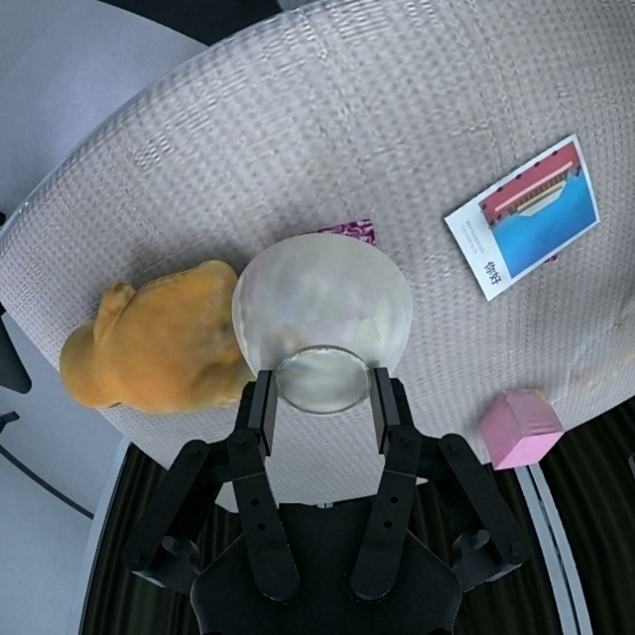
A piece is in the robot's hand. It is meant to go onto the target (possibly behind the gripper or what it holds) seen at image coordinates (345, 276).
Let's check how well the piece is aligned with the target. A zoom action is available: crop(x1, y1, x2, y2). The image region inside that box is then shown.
crop(180, 140, 450, 410)
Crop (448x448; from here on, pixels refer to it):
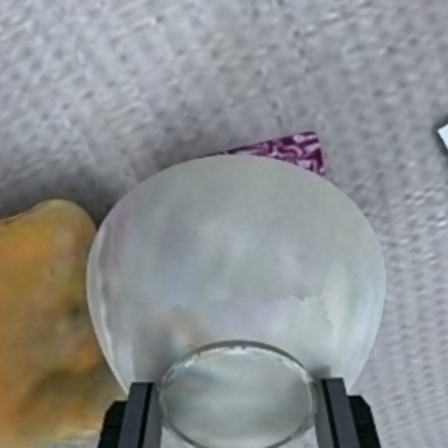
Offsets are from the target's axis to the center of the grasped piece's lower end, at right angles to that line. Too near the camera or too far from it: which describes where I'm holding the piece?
Too near the camera.
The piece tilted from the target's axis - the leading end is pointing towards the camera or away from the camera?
Away
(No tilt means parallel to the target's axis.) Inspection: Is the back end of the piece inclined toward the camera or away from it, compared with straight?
The back end is inclined 2° toward the camera.
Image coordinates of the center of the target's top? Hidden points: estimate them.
[274, 226]
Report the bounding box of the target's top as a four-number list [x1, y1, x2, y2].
[190, 129, 345, 309]
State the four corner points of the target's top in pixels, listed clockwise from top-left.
[190, 158], [317, 129], [345, 286], [237, 309]
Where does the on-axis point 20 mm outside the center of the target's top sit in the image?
[277, 247]
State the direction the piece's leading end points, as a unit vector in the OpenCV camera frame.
[0.00, -0.56, 0.83]
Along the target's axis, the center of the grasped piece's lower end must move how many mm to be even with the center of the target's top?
62.6 mm
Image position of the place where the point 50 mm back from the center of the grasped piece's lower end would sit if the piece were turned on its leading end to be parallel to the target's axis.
[237, 389]
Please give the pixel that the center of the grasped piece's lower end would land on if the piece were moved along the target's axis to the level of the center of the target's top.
[235, 220]
